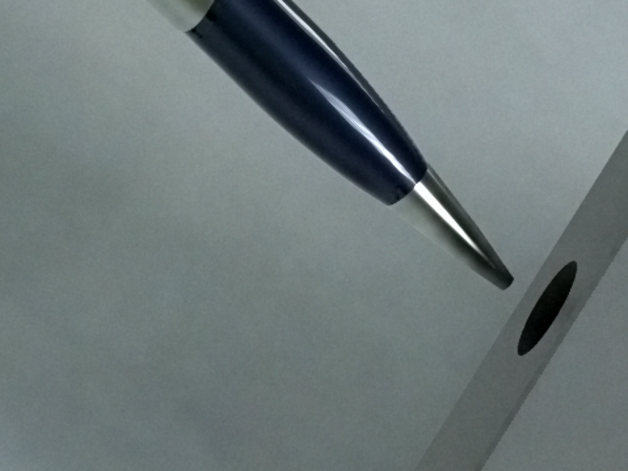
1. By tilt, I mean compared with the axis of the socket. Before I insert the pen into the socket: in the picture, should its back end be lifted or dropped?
Dropped
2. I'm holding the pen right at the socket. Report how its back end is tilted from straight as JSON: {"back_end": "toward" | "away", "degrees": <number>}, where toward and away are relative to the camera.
{"back_end": "toward", "degrees": 11}
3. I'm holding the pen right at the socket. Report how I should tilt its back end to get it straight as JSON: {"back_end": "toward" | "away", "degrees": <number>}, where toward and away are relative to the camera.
{"back_end": "away", "degrees": 11}
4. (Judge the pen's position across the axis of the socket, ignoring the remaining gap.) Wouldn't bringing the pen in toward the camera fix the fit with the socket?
Yes
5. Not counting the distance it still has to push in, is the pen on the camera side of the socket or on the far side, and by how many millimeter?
On the far side, 6.2 mm.
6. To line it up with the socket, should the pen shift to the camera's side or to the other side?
the camera's side
